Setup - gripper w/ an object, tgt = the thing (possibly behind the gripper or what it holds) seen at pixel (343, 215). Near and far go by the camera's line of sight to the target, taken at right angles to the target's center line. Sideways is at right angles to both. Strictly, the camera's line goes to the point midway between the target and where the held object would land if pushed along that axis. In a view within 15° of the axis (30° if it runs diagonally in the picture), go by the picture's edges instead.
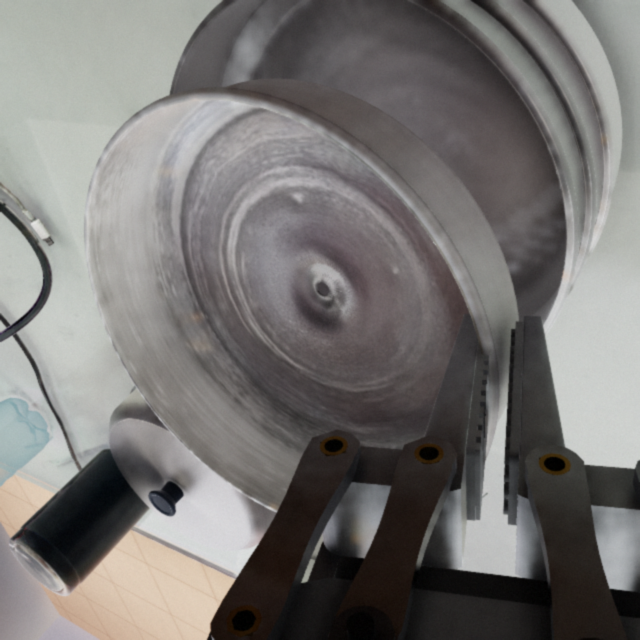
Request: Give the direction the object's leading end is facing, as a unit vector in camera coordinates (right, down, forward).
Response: [0.54, -0.46, 0.70]
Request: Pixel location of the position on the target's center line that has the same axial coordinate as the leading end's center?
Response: [328, 229]
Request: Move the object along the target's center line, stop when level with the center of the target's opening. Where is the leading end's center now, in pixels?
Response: [339, 271]
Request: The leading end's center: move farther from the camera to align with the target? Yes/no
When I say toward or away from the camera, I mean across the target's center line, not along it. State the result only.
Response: No
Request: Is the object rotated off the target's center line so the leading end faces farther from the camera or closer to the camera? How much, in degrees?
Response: 4.0 deg farther
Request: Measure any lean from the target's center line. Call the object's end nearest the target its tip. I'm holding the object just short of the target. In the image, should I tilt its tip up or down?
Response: Up
